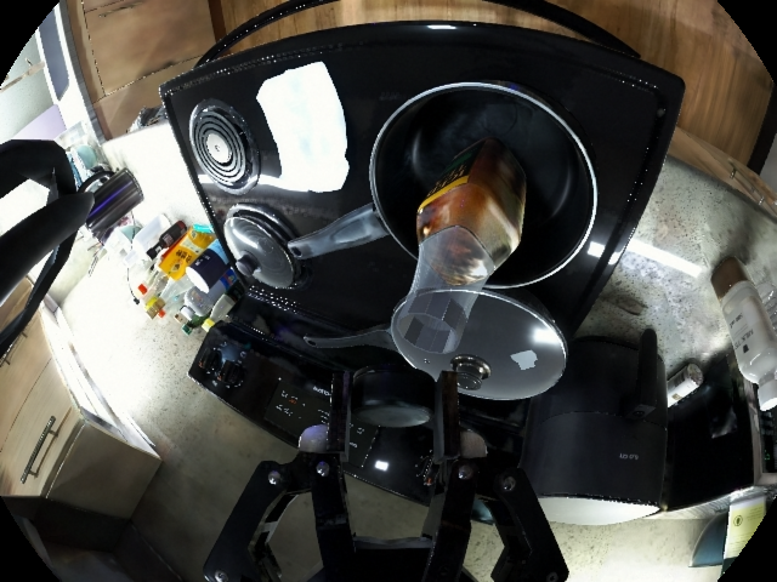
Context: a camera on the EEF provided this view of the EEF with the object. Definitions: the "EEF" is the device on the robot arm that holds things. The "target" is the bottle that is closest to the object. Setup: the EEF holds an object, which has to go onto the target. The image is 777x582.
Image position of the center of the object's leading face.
(394, 380)
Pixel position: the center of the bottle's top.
(427, 334)
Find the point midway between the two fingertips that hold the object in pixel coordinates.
(394, 378)
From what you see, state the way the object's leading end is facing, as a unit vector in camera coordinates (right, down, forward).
[0.05, -0.75, 0.66]
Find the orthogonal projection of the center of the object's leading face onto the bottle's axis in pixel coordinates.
(407, 379)
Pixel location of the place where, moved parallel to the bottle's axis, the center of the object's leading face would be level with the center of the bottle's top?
(414, 336)
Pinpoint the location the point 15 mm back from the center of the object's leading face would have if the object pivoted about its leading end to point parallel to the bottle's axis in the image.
(382, 406)
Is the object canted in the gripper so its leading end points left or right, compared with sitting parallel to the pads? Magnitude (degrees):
Right, 2 degrees
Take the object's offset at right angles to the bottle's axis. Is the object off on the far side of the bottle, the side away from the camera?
Yes
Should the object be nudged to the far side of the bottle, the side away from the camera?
No
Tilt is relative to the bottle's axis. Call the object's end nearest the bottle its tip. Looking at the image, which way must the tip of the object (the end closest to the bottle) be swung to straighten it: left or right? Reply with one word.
right
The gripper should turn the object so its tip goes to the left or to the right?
So the tip goes to the right.
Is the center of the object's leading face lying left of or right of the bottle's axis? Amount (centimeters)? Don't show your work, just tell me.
Left, 0.56 cm
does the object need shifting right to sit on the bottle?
yes
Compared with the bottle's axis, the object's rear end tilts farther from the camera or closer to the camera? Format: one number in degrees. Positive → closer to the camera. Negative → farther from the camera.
4
